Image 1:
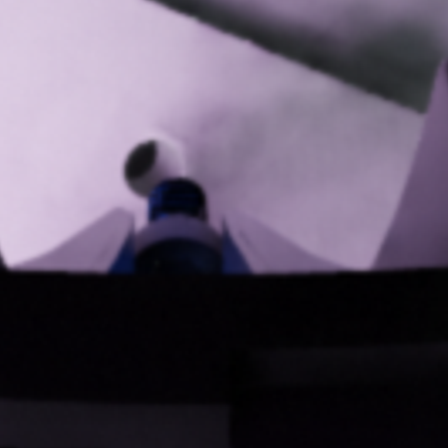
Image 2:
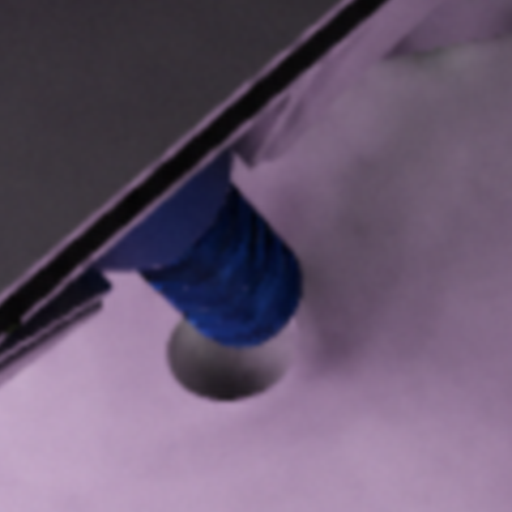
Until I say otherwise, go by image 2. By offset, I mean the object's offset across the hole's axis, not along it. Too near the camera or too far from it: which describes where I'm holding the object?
Too near the camera.
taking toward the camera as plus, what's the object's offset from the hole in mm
+3 mm
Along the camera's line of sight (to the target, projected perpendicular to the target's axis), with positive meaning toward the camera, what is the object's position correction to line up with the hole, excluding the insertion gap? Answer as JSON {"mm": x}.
{"mm": -3}
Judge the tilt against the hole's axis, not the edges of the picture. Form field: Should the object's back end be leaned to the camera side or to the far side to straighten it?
The back end should be leaned 13.2° to the far side.
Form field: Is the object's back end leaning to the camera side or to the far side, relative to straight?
The back end leans 13.2° to the camera side.
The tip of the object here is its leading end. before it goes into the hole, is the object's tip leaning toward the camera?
no
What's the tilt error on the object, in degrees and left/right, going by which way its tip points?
13.0° right
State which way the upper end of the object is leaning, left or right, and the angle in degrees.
Left, 13.0 degrees
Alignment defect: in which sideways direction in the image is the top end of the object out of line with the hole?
Left
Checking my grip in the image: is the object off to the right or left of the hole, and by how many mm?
Right, 2 mm
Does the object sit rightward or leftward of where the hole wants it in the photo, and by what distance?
Rightward, 2 mm
